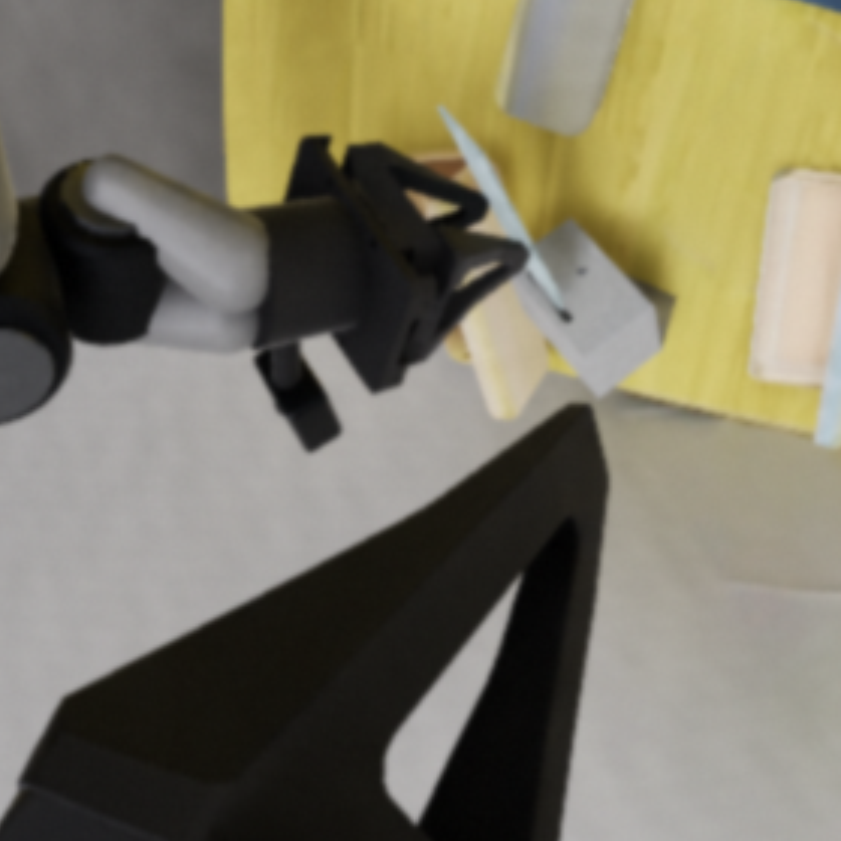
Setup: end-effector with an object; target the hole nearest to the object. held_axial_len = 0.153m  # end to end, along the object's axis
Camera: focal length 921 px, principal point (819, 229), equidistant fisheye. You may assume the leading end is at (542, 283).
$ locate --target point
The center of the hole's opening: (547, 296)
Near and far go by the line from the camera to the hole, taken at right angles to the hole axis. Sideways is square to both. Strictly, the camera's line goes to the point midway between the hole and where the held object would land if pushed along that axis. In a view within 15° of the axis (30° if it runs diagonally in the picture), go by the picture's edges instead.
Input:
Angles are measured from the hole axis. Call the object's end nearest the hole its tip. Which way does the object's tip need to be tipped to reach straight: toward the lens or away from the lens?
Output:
Toward the lens, by 3°.

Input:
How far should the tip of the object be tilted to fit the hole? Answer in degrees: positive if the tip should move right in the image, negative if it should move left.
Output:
-5°

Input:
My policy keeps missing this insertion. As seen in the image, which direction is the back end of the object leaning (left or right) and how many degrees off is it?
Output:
Left, 5 degrees
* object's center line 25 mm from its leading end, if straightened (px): (534, 260)
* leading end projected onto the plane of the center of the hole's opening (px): (546, 294)
